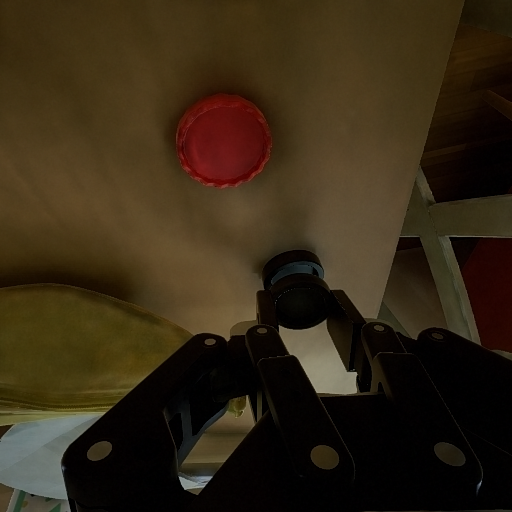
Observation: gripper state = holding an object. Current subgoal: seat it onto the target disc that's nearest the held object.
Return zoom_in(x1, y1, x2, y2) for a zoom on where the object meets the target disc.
zoom_in(240, 220, 370, 350)
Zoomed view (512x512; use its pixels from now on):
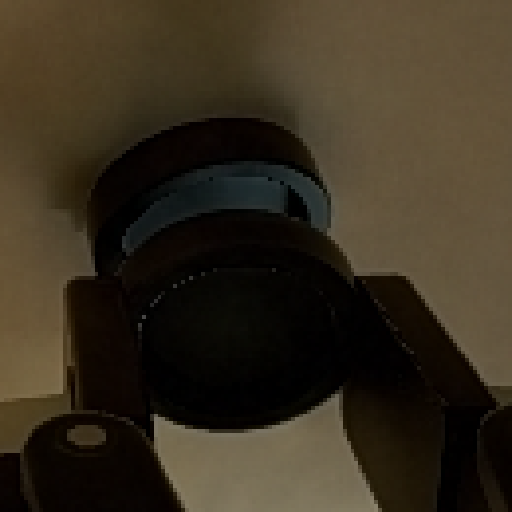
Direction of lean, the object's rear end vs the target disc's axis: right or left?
Left
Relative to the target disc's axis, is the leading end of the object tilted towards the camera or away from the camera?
Away
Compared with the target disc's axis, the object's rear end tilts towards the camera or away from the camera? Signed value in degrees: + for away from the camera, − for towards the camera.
-15
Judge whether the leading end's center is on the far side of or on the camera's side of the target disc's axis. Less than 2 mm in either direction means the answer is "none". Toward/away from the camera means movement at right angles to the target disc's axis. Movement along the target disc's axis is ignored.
Far side
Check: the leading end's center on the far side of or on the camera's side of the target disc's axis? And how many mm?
Far side, 3 mm
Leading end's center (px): (231, 304)
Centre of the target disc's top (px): (213, 241)
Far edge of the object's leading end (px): (255, 389)
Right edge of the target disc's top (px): (333, 204)
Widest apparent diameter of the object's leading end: 250 px
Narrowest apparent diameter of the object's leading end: 184 px
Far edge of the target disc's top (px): (234, 306)
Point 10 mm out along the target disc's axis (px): (234, 304)
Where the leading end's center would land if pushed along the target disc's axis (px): (215, 256)
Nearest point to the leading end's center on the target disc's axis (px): (229, 289)
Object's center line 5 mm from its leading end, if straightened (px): (241, 336)
